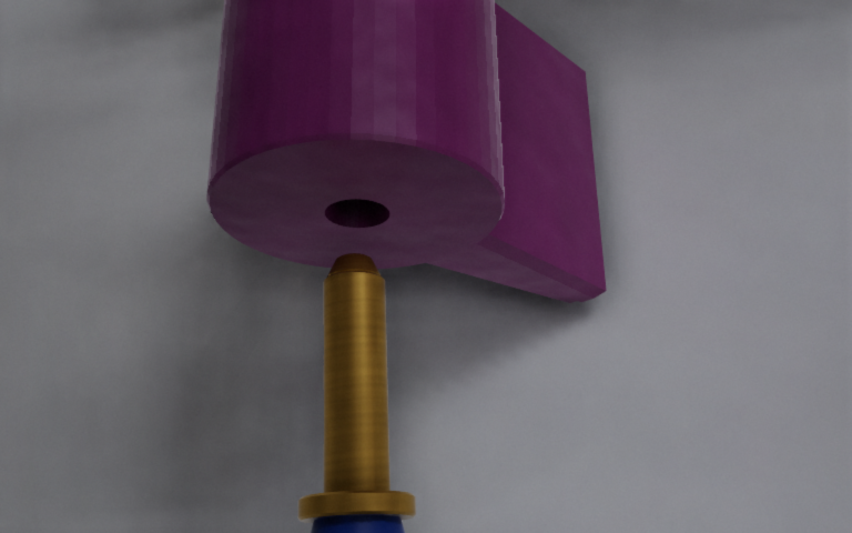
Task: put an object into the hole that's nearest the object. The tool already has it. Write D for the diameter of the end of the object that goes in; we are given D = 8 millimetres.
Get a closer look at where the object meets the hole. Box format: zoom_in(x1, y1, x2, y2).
zoom_in(170, 100, 580, 510)
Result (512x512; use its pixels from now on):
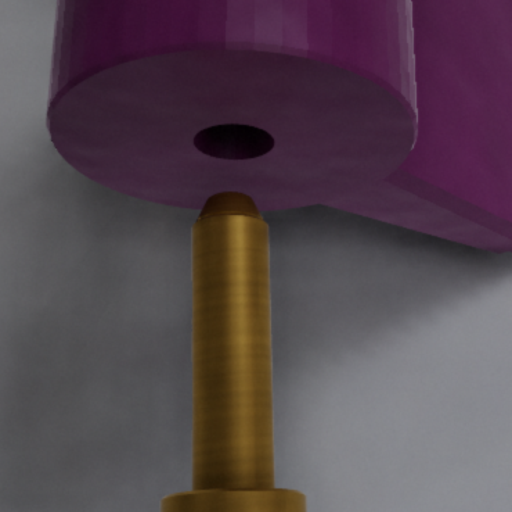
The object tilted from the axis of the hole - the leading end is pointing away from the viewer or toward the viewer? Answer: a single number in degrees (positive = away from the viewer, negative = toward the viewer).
-3
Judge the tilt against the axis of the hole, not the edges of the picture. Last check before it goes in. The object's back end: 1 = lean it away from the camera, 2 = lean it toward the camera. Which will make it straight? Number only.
2
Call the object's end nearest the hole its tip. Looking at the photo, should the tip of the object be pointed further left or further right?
It should be pointed further right.
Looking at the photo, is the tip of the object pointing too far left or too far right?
It's pointing too far left.
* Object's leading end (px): (229, 198)
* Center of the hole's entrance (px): (234, 142)
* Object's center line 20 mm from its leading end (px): (232, 387)
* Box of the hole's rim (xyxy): [193, 124, 274, 159]
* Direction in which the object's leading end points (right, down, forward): [-0.04, -0.94, 0.34]
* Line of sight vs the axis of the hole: 64°
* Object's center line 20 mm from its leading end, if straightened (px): (226, 385)
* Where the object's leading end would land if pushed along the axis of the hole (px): (230, 143)
